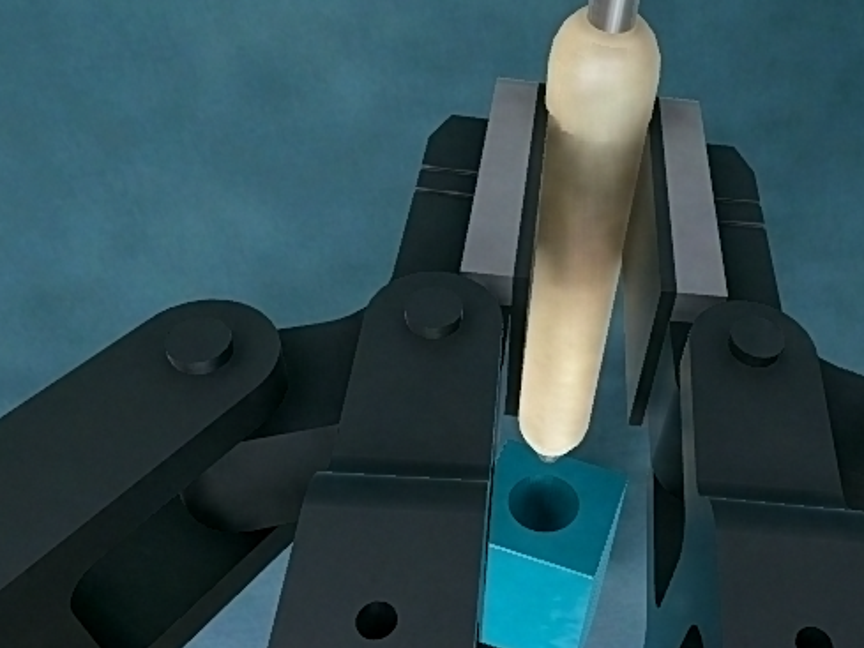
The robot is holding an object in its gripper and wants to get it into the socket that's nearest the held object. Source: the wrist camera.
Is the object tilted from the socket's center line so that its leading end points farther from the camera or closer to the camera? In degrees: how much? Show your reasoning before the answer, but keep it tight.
Leading end at (548, 456)
50 mm back along its center line: (573, 282)
If it were straight, that would be at (577, 247)
The difference has a component of 31.7 px closer to the camera
At about 4.02 px/mm, that's 31.7 / 4.02 = 7.9 mm
Its tail end leans asin(7.9 / 50) = 9° that way, so its leading end points farther from the camera
Answer: farther, 9°
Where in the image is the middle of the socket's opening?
(543, 502)
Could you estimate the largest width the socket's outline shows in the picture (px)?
71 px
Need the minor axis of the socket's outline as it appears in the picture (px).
57 px
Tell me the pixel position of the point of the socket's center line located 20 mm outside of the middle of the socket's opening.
(553, 437)
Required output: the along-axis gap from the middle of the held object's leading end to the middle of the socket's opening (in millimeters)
11.9 mm
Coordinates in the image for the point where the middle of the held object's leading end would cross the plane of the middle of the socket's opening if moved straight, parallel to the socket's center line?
(543, 493)
